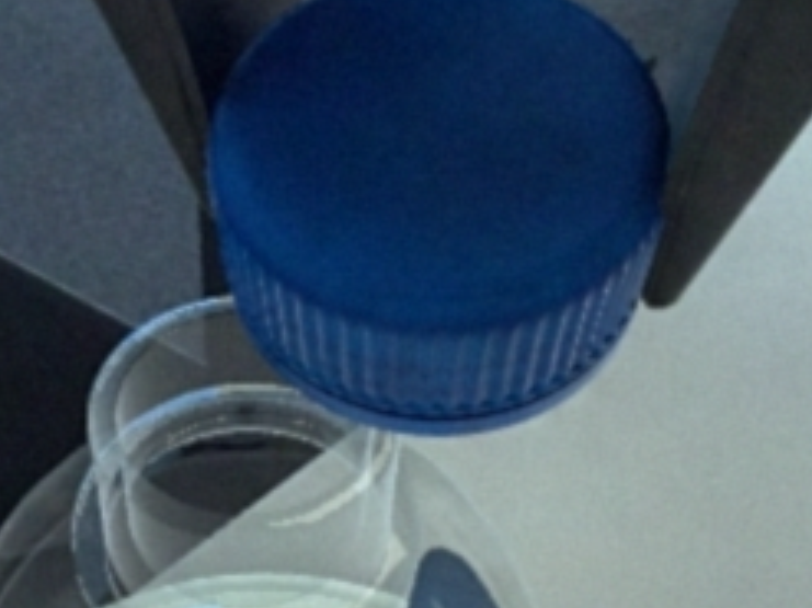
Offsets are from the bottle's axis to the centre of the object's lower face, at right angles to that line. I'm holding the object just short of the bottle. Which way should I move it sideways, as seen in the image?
Left.
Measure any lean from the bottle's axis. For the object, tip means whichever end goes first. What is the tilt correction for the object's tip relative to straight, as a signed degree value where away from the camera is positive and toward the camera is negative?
-16°
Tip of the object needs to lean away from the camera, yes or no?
No
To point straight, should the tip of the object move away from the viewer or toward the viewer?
toward
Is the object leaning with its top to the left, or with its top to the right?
Top to the left
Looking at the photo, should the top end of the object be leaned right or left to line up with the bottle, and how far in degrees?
Right, 5°
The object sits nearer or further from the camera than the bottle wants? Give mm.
Further, 4.8 mm.
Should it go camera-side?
Yes.
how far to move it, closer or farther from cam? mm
closer, 4.8 mm
